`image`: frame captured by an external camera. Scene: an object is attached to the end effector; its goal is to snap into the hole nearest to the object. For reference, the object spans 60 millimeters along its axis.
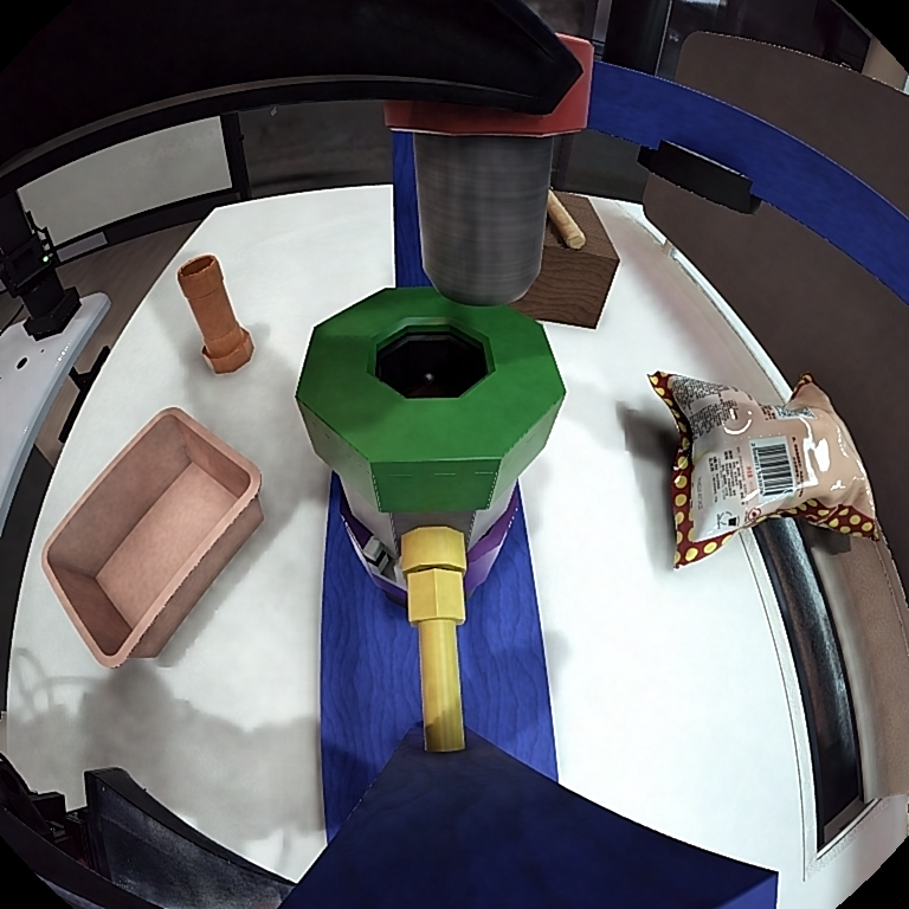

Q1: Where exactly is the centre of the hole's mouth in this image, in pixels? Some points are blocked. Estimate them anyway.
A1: (430, 353)
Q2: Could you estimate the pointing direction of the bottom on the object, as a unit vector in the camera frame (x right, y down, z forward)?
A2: [0.02, 0.57, 0.82]
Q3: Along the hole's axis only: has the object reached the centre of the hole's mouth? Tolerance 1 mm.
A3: no
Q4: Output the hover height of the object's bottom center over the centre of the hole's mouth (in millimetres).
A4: 18.3 mm
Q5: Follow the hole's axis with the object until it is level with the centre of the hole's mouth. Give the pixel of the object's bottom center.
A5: (473, 343)
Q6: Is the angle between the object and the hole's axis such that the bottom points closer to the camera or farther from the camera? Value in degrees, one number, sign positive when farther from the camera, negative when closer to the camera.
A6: 0
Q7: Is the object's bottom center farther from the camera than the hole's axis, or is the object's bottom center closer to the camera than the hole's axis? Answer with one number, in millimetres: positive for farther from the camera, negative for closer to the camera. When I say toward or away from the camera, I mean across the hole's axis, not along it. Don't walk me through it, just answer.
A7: 4.9
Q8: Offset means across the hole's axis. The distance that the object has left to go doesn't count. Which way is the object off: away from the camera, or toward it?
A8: away
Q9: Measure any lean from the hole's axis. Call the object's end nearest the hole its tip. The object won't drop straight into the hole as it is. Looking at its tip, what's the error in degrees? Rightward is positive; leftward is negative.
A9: +5°
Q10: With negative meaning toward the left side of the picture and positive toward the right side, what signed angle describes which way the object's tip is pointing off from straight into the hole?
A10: +5°
